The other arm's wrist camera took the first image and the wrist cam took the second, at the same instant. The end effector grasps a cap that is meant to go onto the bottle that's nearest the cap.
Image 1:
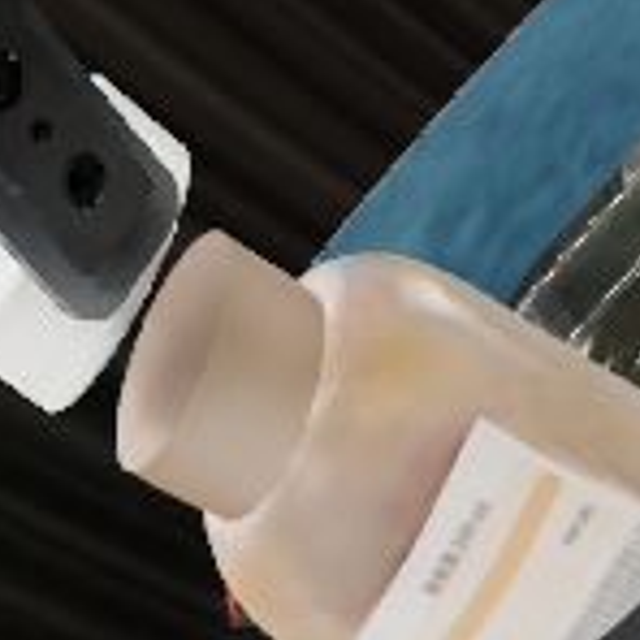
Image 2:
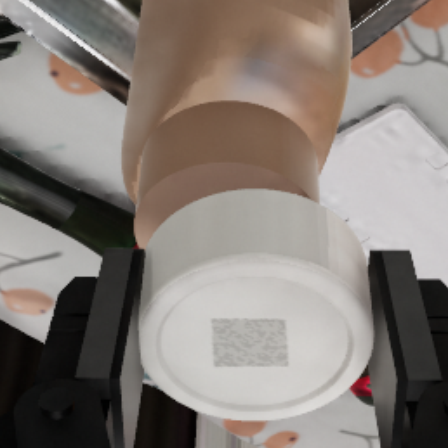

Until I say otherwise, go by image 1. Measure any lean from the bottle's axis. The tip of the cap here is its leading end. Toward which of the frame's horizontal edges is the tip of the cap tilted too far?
Toward the bottom edge

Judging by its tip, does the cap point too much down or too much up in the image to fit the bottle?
down

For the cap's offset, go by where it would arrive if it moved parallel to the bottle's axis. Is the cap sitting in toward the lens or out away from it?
in

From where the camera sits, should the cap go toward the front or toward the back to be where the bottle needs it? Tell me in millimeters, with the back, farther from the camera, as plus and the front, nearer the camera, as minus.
+4.7 mm

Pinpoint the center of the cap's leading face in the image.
[112, 276]

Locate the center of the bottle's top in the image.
[169, 348]

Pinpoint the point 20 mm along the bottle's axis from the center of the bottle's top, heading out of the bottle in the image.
[62, 281]

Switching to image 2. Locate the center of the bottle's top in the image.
[227, 231]

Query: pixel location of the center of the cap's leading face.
[254, 274]

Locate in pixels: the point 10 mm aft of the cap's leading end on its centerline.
[254, 314]

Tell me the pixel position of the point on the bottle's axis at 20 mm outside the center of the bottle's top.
[225, 311]

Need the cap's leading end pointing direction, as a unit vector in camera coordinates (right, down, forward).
[0.00, -0.60, 0.80]

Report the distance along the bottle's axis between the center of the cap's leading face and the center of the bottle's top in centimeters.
1.44 cm

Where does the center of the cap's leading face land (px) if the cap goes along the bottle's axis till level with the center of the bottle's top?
[254, 218]

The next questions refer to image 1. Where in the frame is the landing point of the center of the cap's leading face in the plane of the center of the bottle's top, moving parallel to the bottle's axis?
[189, 325]

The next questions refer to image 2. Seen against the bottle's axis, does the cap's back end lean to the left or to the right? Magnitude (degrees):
0.5 degrees right

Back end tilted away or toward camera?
toward
